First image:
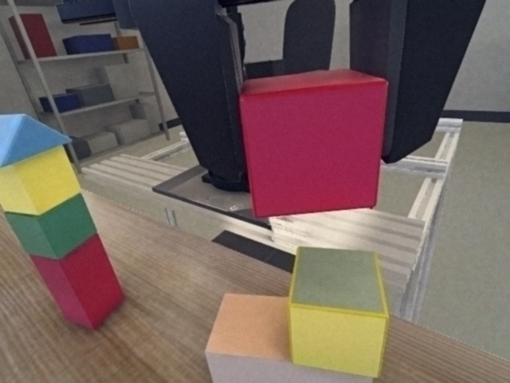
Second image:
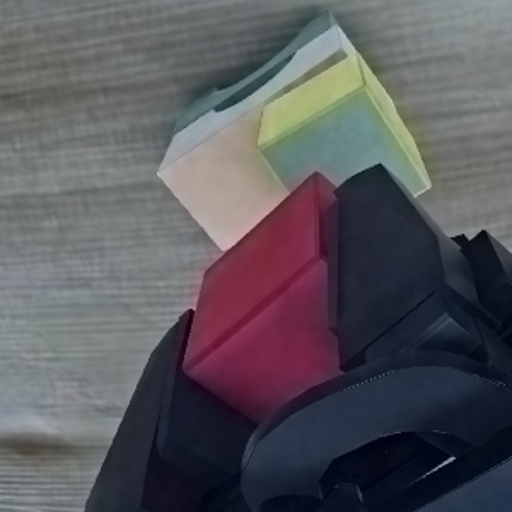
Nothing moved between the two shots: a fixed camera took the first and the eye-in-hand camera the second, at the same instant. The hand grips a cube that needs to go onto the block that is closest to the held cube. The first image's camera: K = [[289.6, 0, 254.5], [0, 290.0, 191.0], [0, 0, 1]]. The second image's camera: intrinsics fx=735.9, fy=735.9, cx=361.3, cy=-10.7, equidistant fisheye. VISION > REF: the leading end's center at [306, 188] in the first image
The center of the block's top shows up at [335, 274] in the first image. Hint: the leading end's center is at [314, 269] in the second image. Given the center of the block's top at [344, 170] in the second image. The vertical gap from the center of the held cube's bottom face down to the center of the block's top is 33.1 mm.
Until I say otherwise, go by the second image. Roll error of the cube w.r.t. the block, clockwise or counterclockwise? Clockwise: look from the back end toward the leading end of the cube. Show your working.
Across its leading end, its midline runs from [258, 316] to [374, 216]
Matched to the block, that would run from [246, 304] to [386, 230]
So it's rolled about 14° counterclockwise
Answer: Counterclockwise

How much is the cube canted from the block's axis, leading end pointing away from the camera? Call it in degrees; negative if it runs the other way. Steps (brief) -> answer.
If it were straight, the cube would be seen about 31° from end-on
It's seen about 32° from end-on
Its back end leans 32 - 31 = 1° farther from the camera, so its leading end points closer to the camera
Answer: -1

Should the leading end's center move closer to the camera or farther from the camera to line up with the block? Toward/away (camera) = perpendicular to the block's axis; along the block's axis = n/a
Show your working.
The second image: leading end at [314, 269], block at [344, 170]
The first image: leading end at [306, 188], block at [335, 274]
Let g be the gap along the axis, d the offset away from the second image's camera, and s the offset to the right in the second image
s ≈ -7.7 mm
In the second image it looks 17.6 mm out along the axis: 0.4 g + 0.91 d + 0.05 s = 17.6
In the first image it looks 23.3 mm out along the axis: 0.73 g - 0.61 d - 0.3 s = 23.3
Solving: g = 33.1 mm, d = 5.2 mm
Answer: Closer
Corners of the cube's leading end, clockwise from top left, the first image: [254, 174], [345, 164], [377, 208], [254, 220]
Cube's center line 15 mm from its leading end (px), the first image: [304, 138]
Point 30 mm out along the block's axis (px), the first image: [338, 197]
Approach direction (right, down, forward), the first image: [0.10, 0.89, 0.45]
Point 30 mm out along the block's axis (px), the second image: [353, 234]
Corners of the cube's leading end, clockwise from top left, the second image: [202, 271], [316, 166], [427, 262], [313, 356]
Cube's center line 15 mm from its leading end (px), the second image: [315, 315]
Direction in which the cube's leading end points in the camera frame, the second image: [-0.07, -0.17, 0.98]
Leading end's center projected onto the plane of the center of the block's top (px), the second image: [312, 193]
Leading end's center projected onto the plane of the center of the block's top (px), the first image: [308, 274]
